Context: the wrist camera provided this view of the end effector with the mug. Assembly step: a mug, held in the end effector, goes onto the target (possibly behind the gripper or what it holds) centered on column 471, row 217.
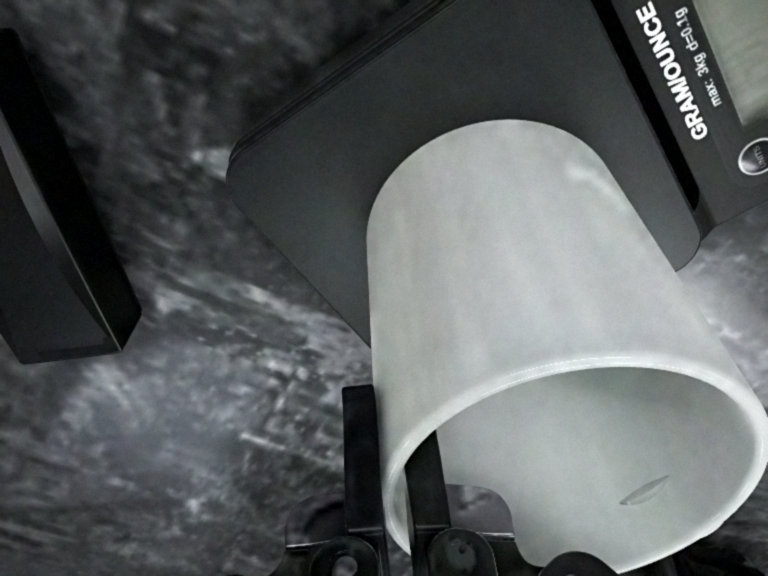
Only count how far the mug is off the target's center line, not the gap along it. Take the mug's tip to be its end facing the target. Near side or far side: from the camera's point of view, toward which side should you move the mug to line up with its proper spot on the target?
Far side

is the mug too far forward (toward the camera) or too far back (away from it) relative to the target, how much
too far forward, 3.4 mm

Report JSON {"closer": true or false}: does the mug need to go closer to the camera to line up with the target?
{"closer": false}

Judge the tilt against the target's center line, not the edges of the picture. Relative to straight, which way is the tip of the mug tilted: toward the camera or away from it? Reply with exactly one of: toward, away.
toward

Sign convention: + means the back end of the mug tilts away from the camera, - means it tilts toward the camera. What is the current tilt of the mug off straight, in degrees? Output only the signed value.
+4

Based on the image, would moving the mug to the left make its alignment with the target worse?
No

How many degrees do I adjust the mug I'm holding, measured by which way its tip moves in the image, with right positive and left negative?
2°

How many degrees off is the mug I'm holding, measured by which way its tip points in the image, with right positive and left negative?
-2°

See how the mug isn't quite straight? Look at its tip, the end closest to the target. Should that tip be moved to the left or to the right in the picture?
Right
